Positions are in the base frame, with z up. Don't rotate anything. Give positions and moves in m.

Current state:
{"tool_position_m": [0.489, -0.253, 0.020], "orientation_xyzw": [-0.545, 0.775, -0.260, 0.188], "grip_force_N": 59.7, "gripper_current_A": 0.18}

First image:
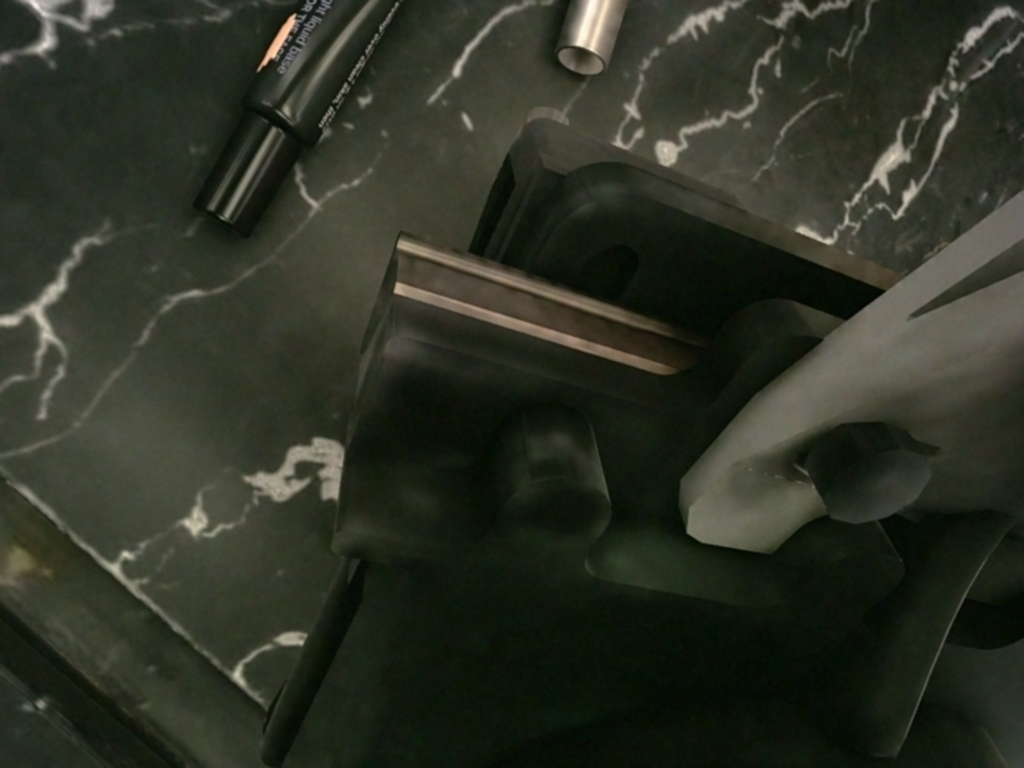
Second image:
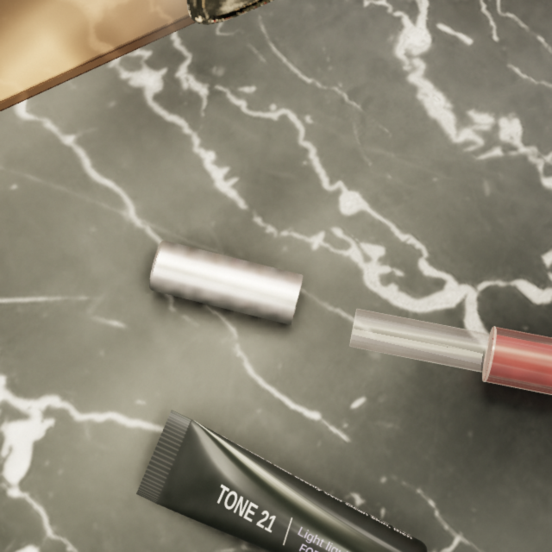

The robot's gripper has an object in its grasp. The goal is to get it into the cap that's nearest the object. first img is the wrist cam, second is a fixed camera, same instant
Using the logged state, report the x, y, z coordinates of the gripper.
[0.489, -0.253, 0.020]
